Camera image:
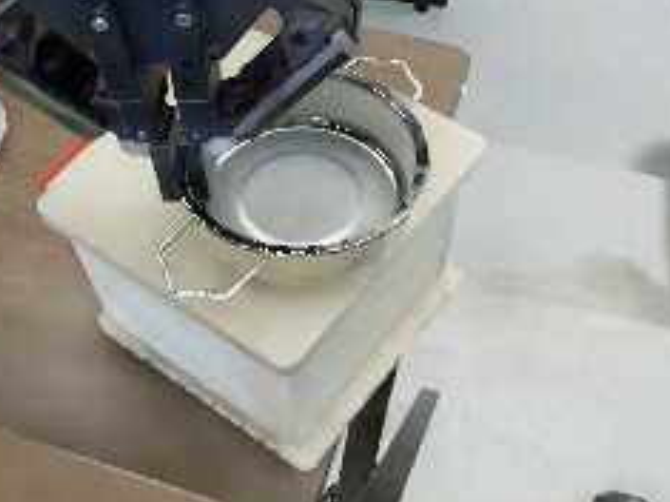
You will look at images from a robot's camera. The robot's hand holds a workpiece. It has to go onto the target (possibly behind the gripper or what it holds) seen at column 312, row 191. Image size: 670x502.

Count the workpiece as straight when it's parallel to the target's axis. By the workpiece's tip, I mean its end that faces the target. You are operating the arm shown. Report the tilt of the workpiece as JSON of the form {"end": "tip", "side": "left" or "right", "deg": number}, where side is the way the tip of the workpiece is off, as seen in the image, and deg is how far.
{"end": "tip", "side": "left", "deg": 2}
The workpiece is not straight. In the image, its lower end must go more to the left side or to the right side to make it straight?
right
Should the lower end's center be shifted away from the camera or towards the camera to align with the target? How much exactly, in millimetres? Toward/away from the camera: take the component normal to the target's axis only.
Away, 5.7 mm
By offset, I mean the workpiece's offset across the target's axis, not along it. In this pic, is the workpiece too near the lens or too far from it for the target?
Too near
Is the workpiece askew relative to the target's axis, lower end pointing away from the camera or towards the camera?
Away
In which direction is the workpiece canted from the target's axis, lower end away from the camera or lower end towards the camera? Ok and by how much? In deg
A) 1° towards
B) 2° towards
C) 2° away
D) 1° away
C
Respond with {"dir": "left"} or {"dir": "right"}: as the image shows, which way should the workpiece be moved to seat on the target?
{"dir": "right"}
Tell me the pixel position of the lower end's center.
[300, 198]
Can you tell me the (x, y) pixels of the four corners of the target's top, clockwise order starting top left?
[114, 261], [332, 60], [494, 139], [288, 376]
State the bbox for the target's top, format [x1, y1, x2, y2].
[114, 60, 494, 376]
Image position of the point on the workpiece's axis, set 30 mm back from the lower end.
[300, 151]
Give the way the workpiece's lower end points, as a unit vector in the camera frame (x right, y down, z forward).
[-0.07, 0.33, 0.94]
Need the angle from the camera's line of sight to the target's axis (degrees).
40°
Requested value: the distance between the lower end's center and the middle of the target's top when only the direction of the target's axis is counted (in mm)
3.1 mm
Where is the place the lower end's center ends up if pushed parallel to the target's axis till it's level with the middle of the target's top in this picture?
[301, 203]
